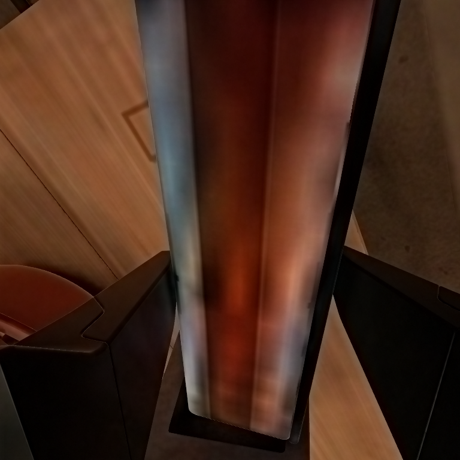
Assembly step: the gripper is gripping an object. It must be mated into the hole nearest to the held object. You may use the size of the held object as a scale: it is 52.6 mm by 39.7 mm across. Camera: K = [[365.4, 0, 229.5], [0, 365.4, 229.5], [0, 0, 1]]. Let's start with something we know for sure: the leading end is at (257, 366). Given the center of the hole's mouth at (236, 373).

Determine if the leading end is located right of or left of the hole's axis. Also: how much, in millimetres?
8.5 mm right

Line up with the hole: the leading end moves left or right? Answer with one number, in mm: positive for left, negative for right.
8.5

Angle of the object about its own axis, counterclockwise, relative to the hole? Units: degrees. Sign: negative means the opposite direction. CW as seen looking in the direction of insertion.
-7

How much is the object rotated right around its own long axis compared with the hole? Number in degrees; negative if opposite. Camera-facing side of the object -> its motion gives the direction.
-7

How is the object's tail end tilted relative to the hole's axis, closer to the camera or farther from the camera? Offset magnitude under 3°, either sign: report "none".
none

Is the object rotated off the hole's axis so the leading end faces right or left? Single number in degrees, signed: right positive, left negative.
2

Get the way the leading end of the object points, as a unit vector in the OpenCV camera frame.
[0.00, 0.81, 0.59]

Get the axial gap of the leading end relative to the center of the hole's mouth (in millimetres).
6.8

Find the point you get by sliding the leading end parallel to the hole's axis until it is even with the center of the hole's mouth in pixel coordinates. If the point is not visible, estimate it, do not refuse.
(256, 376)

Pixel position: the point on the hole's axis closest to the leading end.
(237, 364)

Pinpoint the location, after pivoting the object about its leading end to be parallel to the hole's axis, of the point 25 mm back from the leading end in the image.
(262, 325)
